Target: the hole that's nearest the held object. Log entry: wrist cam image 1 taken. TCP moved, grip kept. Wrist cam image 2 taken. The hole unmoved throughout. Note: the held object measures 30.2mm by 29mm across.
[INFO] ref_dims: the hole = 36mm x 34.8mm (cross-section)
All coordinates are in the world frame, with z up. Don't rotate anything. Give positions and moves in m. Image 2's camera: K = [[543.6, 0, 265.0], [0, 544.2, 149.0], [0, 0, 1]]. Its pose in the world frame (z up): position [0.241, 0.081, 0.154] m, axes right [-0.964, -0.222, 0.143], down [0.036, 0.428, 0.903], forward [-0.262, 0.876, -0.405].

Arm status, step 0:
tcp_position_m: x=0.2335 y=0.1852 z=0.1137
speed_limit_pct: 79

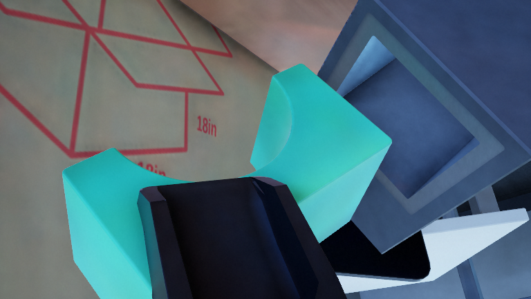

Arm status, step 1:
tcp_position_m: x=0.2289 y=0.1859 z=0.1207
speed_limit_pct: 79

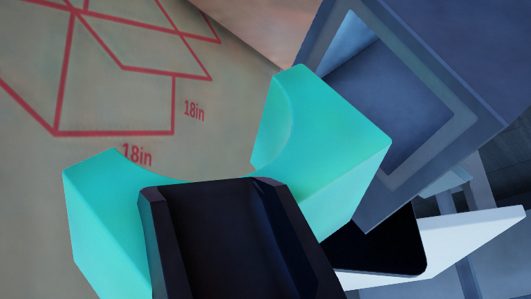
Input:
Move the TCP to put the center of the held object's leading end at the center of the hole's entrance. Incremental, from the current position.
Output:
x=-0.0146 y=0.0004 z=-0.0124

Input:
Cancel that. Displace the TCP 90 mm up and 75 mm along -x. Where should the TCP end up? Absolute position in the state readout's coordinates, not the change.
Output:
x=0.1539 y=0.1859 z=0.2107
